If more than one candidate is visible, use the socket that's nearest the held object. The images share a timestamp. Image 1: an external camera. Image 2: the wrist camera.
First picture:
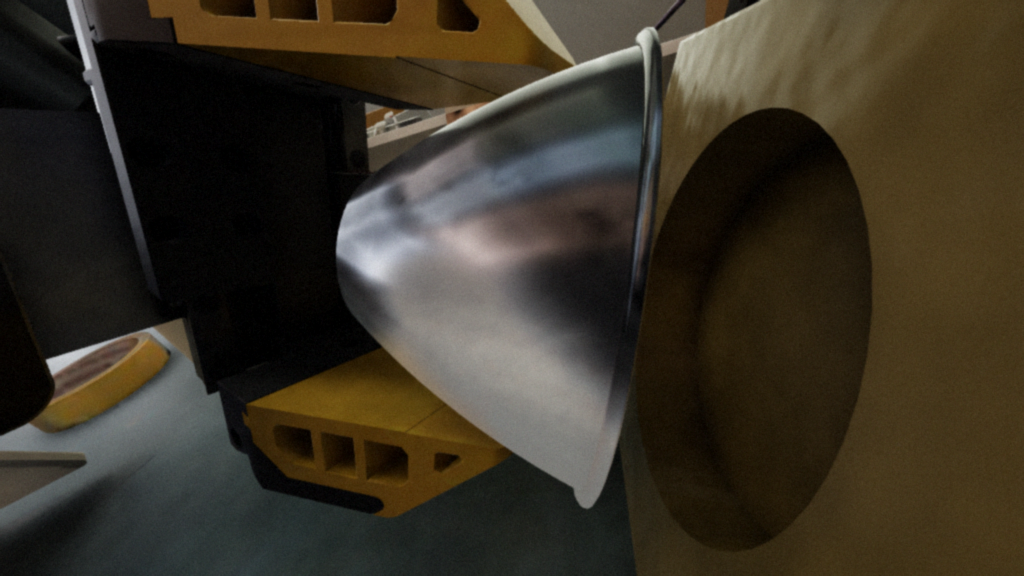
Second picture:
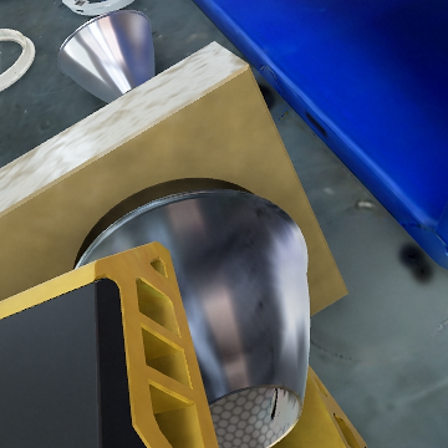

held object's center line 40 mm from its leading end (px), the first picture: (408, 254)
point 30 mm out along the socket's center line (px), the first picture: (545, 297)

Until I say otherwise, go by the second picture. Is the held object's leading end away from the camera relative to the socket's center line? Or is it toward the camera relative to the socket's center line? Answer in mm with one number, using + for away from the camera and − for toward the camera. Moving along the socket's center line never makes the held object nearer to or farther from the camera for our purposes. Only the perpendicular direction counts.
-8.3
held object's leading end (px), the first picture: (604, 276)
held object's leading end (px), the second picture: (195, 291)

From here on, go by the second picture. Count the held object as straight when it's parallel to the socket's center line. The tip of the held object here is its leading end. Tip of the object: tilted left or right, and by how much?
Right by 2°

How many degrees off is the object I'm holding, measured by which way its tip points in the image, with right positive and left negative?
2°
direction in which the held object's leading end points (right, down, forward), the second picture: [-0.29, -0.54, 0.79]
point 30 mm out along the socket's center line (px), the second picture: (208, 334)
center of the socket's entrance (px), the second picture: (184, 273)
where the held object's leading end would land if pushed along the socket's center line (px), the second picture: (180, 255)
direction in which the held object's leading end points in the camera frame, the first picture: [0.98, 0.12, -0.16]
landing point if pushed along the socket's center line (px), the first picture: (711, 291)
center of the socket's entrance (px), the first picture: (692, 318)

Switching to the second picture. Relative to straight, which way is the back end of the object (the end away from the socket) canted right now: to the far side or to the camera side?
Far side

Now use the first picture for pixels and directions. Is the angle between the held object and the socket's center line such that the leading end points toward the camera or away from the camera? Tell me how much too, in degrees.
toward, 4°
